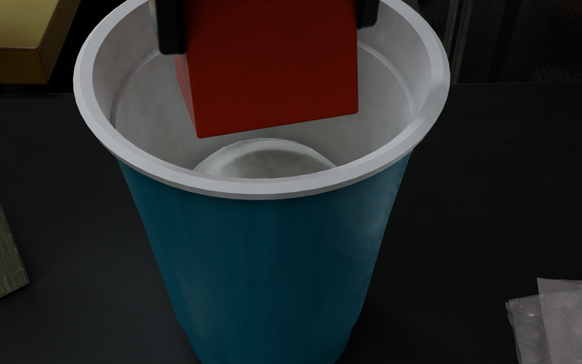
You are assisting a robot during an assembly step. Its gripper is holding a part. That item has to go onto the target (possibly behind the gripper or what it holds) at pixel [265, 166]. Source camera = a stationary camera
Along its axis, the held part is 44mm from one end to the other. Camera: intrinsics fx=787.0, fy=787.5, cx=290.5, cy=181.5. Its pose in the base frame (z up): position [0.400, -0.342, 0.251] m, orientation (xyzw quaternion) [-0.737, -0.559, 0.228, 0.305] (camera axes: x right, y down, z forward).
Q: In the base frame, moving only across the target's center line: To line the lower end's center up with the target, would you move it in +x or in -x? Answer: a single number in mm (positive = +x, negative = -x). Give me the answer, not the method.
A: +2
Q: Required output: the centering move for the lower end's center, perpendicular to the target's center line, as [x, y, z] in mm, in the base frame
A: [1.6, -0.1, 0.0]
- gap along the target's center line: 26 mm
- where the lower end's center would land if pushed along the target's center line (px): (264,163)
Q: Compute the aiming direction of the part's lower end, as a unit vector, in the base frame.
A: [0.29, -0.02, -0.96]
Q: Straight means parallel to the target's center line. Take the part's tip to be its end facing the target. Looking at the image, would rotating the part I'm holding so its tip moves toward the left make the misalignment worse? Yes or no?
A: No
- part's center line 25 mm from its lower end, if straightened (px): (260,23)
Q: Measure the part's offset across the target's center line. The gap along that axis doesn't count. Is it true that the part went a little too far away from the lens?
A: Yes
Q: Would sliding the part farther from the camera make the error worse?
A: Yes
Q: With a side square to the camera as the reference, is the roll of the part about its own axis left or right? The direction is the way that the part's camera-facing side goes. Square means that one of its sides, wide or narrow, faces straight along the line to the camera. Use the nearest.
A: right
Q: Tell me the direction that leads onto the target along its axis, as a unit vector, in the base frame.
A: [0.00, 0.00, -1.00]
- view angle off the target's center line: 45.9°
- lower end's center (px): (262,97)
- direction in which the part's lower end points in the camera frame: [0.06, 0.88, 0.48]
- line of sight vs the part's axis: 67.6°
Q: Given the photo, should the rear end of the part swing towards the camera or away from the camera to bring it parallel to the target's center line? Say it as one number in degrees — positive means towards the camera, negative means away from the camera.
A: +16.7
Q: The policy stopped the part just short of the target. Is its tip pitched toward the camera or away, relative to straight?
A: Its tip is pitched toward the camera.
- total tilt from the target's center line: 16.9°
